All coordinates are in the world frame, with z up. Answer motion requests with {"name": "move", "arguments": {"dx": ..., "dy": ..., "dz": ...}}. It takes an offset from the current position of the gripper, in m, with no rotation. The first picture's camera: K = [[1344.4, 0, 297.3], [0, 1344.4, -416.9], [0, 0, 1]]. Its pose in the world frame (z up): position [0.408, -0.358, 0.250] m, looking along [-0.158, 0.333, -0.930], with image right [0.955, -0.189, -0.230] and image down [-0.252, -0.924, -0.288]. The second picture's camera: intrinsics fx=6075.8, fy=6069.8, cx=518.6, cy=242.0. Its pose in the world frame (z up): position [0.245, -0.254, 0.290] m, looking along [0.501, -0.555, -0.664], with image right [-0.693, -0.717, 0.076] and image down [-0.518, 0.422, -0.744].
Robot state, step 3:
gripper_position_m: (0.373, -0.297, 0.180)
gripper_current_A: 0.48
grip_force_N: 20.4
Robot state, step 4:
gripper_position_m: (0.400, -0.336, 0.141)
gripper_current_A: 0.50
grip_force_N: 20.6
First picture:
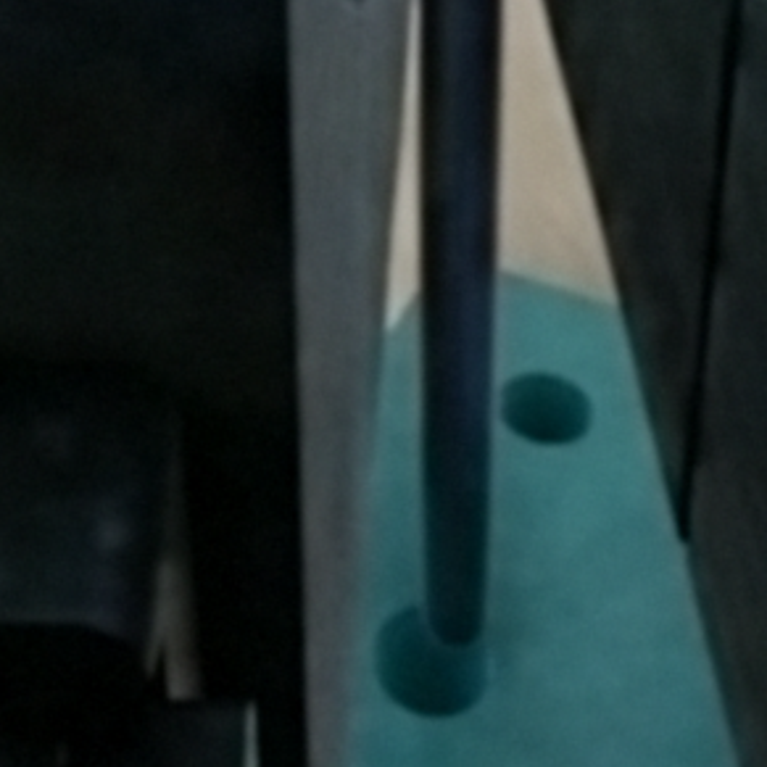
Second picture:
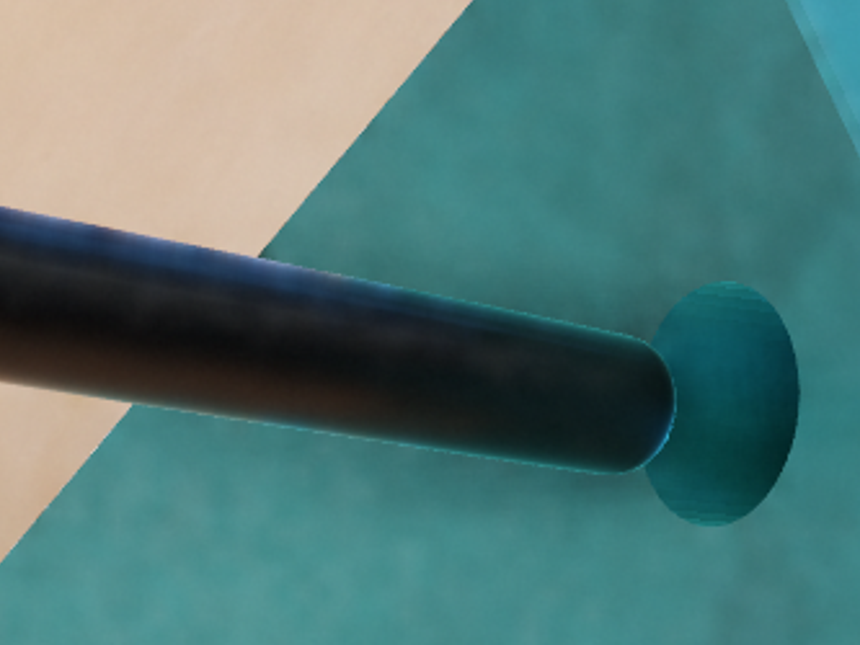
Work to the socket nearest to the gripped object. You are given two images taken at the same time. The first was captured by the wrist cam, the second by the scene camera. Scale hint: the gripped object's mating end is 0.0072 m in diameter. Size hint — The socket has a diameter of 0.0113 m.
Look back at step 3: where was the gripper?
(0.373, -0.297, 0.180)

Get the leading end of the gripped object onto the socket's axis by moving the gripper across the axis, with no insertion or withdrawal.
{"name": "move", "arguments": {"dx": -0.002, "dy": 0.000, "dz": 0.002}}

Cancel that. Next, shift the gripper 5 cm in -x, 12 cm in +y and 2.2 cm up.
{"name": "move", "arguments": {"dx": -0.050, "dy": 0.120, "dz": 0.022}}
